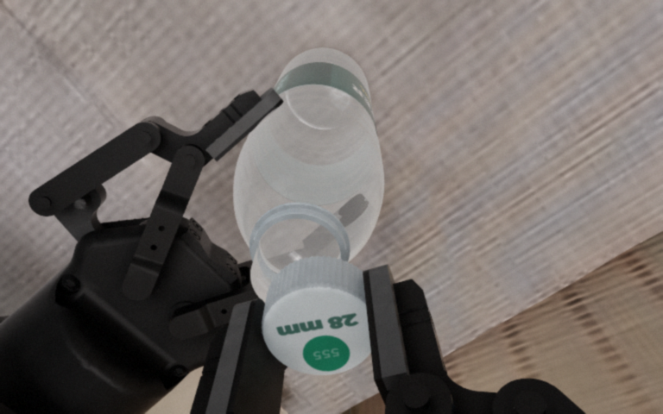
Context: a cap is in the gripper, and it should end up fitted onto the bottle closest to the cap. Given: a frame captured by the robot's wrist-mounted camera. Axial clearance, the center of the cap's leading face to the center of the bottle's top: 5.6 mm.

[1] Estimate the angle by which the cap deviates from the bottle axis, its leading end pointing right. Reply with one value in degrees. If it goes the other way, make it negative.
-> -1

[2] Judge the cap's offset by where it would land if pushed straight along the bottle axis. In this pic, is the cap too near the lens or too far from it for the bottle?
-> Too far

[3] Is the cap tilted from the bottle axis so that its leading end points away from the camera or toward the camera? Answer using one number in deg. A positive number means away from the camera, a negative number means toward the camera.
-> 0

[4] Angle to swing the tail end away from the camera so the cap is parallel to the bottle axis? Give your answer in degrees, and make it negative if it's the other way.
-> 0

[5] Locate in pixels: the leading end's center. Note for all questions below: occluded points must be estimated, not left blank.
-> (321, 301)

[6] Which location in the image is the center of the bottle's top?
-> (295, 278)

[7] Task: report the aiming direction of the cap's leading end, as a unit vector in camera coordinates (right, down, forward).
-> [0.02, -0.44, 0.90]

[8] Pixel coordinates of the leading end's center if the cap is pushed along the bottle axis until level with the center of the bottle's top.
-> (322, 289)

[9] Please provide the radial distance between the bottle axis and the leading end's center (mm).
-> 9 mm
